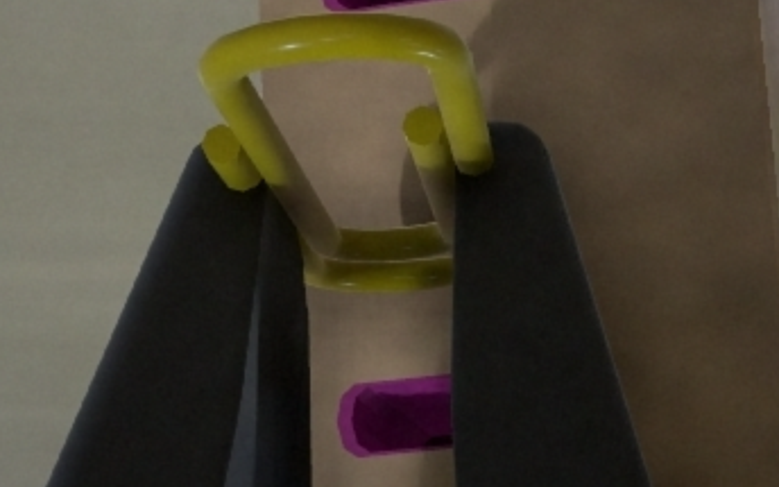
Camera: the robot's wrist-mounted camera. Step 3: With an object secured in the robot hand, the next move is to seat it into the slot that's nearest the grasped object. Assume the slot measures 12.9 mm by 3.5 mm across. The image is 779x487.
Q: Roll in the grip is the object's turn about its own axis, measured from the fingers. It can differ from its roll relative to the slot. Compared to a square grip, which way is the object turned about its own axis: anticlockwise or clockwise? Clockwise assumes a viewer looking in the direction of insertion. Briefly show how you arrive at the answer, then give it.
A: Across its leading end, its midline runs from [340, 282] to [481, 272]
Square in the fingers, that would run from [340, 280] to [482, 275]
So it's rolled about 2° anticlockwise
=> Anticlockwise
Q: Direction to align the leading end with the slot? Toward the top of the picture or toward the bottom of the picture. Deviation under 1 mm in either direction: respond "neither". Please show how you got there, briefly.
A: Leading end at [410, 277], slot at [472, 409]
Gap along the axis ≈ 1.9 mm
Pushed straight in, it lands at [420, 286]
Its miss has a component of 125.9 px toward the top of the picture
Scale that way ≈ 18.96 px/mm
Offset = 125.9 / 18.96 = 6.6 mm
=> Down
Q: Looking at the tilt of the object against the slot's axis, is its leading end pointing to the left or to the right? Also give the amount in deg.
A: 10° left
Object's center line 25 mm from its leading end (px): [366, 184]
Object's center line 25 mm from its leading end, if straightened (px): [260, 132]
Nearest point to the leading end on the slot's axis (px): [463, 401]
